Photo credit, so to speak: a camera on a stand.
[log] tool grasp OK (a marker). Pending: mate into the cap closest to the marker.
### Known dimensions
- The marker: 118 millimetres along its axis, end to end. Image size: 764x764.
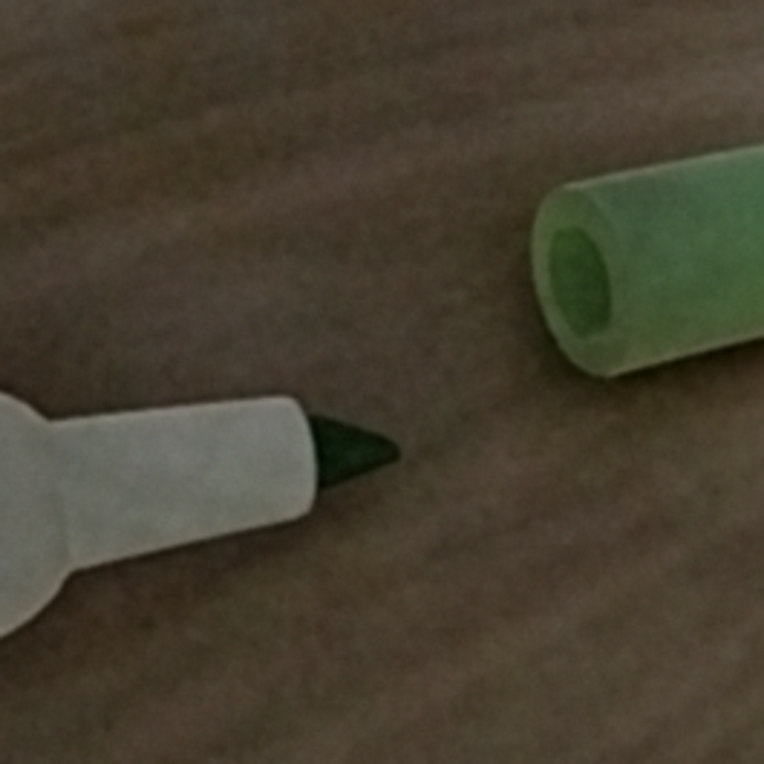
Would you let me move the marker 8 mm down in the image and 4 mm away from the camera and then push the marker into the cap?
No. That move goes the wrong way. Swing the marker's tail end 10 degrees down in the image and 5 degrees away from the camera, pivoting on its leading end. Move the marker 8 mm up in the image and 4 mm away from the camera. Then guide it straight in.
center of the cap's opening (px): (578, 282)
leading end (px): (393, 446)
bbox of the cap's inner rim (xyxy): [548, 223, 612, 339]
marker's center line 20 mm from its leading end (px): (105, 494)
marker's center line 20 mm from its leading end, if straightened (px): (118, 549)
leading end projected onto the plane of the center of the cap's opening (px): (628, 370)
